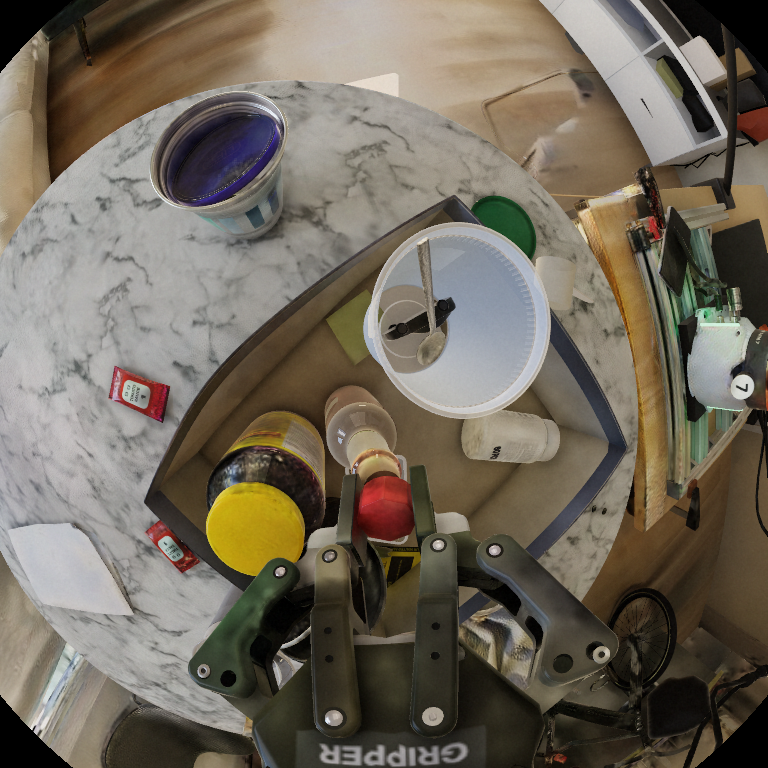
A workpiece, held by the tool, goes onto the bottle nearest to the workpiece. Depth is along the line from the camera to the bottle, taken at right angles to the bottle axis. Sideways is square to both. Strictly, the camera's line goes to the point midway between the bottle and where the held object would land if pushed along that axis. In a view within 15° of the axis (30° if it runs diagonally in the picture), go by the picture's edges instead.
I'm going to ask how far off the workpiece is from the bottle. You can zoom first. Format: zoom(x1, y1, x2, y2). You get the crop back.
zoom(320, 440, 420, 540)
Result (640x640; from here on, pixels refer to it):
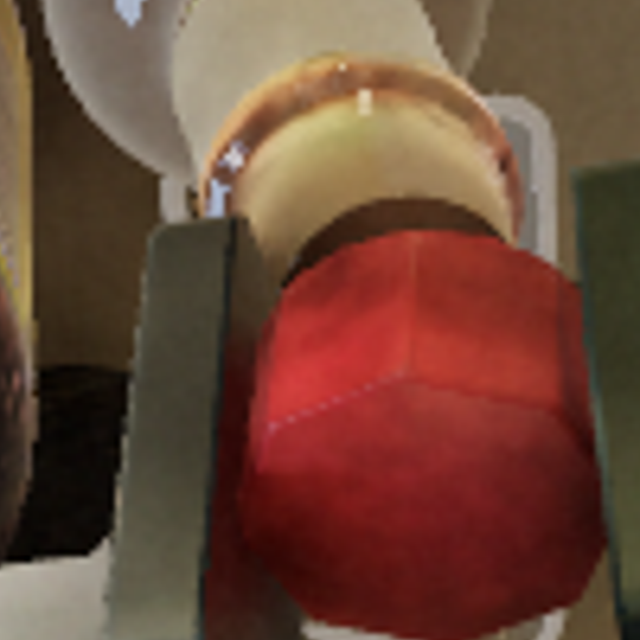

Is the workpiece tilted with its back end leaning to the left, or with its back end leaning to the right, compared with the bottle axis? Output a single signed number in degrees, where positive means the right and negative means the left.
-16

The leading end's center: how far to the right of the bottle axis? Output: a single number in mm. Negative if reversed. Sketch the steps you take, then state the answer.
Leading end at x=434, y=371, bottle at x=402, y=310
Gap along the axis ≈ 9.6 mm
Pushed straight on, it lands at x=409, y=313
Its miss has a component of 5.2 px to the right
Scale that way ≈ 13.92 px/mm
Offset = 5.2 / 13.92 = 0.4 mm
Answer: 0.4

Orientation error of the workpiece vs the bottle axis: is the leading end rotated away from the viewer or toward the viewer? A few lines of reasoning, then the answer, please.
Leading end at x=434, y=371
10 mm back along its center line: x=431, y=472
If it were straight, that would be at x=463, y=438
The difference has a component of 22.9 px away from the viewer
At about 13.24 px/mm, that's 22.9 / 13.24 = 1.7 mm
Its back end leans asin(1.7 / 10) = 10° that way, so its leading end points toward the viewer
Answer: Toward
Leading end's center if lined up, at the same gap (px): x=426, y=368
